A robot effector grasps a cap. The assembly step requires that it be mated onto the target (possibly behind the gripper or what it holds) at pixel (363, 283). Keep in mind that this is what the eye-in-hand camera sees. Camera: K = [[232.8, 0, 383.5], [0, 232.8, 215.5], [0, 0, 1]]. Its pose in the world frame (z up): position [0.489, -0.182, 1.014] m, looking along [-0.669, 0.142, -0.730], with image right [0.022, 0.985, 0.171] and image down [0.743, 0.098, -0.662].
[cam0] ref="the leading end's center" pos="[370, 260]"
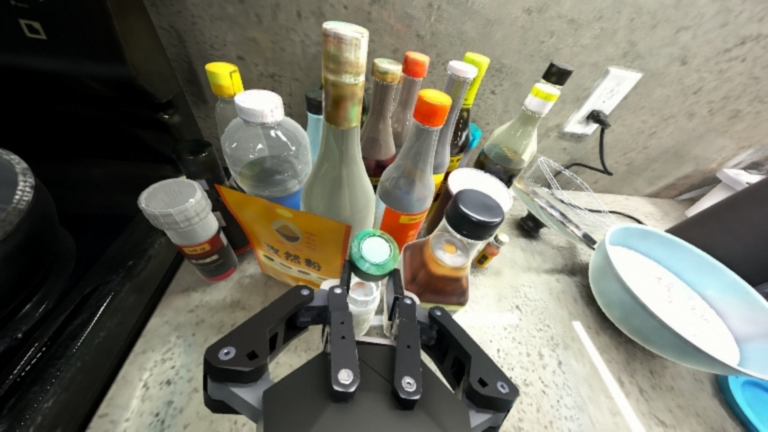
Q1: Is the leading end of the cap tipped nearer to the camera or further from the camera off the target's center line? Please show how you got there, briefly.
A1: If it were straight, the cap would be seen about 32° from end-on
It's seen about 27° from end-on
Its top leans 32 - 27 = 5° nearer to the camera, so its leading end points further from the camera
Final answer: further
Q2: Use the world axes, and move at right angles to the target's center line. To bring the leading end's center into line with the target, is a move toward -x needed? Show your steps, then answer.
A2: Move to the right ≈ -1.5 mm, along [0.19, 0.98, 0.00]
Move further from the camera ≈ -6.7 mm, along [-0.98, 0.19, 0.00]
x: -1.5 × 0.19 + -6.7 × -0.98 = 6.3 mm
Final answer: no
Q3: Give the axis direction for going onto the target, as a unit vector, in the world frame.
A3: [0.00, 0.00, -1.00]
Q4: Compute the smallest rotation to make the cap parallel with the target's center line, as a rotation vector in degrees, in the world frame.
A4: [5, -6, 0]
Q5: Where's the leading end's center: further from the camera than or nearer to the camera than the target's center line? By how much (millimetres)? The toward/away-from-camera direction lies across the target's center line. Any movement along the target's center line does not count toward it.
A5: further, 6.7 mm
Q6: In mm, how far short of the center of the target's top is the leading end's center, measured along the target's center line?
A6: 30.1 mm
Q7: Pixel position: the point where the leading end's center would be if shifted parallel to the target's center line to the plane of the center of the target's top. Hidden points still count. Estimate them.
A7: [366, 276]
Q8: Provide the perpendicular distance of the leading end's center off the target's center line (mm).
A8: 6.9 mm
